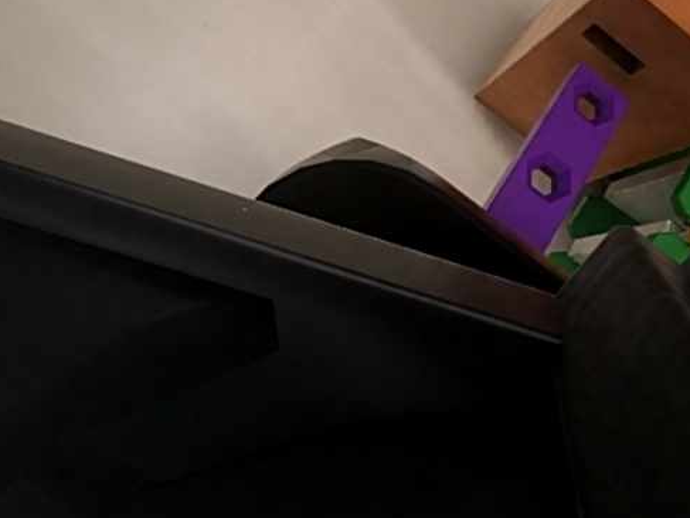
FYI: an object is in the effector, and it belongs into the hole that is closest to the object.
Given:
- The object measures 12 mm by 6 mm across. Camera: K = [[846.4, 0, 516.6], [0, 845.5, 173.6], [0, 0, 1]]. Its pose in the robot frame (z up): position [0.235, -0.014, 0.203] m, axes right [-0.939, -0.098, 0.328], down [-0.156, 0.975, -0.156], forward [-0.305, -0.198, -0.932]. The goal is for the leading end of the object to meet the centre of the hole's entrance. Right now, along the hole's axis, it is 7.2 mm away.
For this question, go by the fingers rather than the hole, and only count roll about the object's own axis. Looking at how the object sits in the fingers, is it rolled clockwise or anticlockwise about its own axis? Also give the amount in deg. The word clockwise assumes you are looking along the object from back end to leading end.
Anticlockwise, 1°

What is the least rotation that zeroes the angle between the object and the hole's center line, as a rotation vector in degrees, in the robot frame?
[-9, 5, 0]

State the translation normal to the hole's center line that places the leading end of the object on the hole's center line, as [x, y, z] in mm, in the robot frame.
[1.8, -1.0, 1.5]

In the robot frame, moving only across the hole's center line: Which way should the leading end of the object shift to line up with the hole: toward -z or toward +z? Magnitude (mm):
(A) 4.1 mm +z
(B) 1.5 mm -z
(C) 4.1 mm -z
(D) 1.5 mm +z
D

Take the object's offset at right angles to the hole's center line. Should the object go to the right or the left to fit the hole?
It should go to the left.

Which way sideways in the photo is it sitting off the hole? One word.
right

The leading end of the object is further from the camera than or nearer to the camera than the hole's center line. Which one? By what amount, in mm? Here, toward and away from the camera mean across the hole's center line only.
Further, 1.9 mm

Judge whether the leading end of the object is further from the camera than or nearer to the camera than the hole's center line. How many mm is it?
Further, 1.9 mm

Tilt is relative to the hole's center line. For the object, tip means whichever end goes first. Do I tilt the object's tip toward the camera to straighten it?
Yes.

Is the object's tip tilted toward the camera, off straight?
No.

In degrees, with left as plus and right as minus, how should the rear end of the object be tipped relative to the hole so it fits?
+2°

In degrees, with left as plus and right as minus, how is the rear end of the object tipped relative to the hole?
-2°
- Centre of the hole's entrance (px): (613, 49)
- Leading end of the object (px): (598, 87)
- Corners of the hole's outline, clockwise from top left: (580, 34), (594, 22), (646, 66), (630, 75)
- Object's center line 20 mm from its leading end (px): (550, 167)
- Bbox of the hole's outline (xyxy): [580, 22, 646, 75]
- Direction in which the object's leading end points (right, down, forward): [0.47, -0.75, 0.47]
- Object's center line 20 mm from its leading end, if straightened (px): (542, 171)
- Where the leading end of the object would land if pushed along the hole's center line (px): (617, 59)
